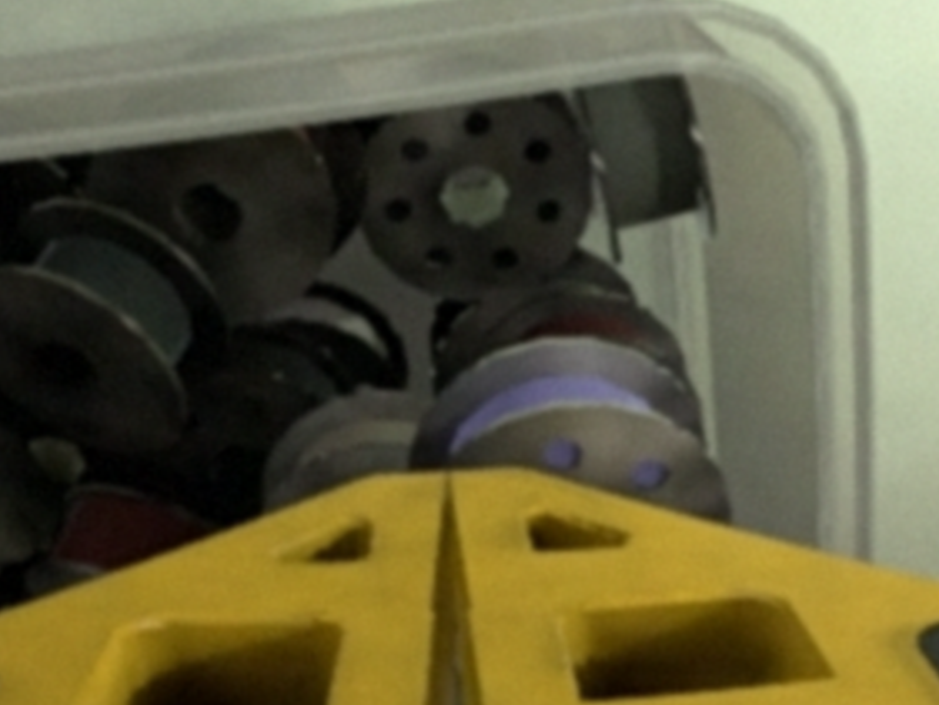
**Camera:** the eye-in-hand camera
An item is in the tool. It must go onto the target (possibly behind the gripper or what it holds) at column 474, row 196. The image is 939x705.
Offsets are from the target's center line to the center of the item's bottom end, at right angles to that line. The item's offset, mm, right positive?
3.0 mm
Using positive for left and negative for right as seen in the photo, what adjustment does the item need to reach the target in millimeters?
+3.0 mm
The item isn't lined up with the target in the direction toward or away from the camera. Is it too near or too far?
Too far
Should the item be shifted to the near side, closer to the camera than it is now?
Yes
